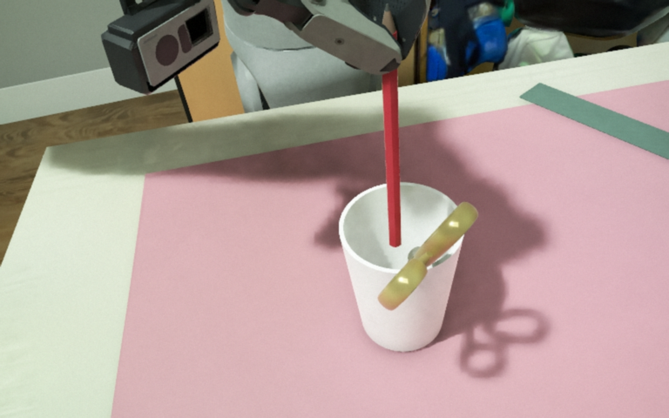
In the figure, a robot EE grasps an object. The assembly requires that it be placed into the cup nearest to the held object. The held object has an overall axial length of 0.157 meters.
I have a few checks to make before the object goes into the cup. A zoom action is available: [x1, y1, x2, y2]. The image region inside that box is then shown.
[310, 140, 520, 350]
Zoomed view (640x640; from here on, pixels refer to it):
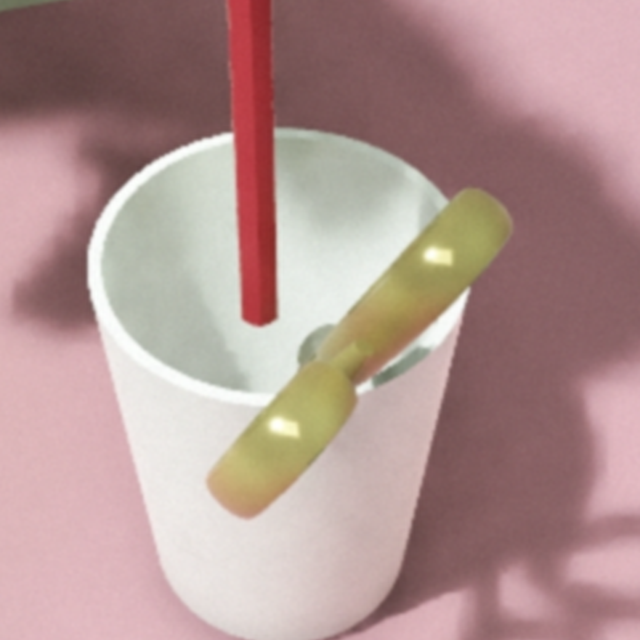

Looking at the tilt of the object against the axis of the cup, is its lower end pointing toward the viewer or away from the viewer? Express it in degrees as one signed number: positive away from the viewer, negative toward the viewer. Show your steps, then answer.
If it were straight, the object would be seen about 42° from end-on
It's seen about 43° from end-on
Its top leans 43 - 42 = 1° away from the viewer, so its lower end points toward the viewer
Answer: -1

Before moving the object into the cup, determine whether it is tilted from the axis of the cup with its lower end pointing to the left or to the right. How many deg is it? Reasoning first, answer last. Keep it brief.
Lower end at (259, 312)
50 mm back along its center line: (253, 133)
If it were straight, that would be at (254, 136)
The difference has a component of 0.5 px to the left
At about 5.26 px/mm, that's 0.5 / 5.26 = 0.1 mm
Its top leans asin(0.1 / 50) = 0° that way
Answer: 0°

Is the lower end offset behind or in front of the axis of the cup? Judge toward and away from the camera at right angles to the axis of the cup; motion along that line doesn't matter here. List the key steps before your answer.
Lower end at (259, 312), cup at (276, 257)
Gap along the axis ≈ 0.2 mm
Pushed straight in, it lands at (259, 313)
Its miss has a component of 55.1 px toward the viewer
Scale that way ≈ 3.41 px/mm
Offset = 55.1 / 3.41 = 16.2 mm
Answer: In front

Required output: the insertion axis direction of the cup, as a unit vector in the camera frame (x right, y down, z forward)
[0.10, 0.71, 0.69]

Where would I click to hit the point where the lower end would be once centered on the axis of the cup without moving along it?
(276, 256)

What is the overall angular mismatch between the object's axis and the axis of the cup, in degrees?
1°
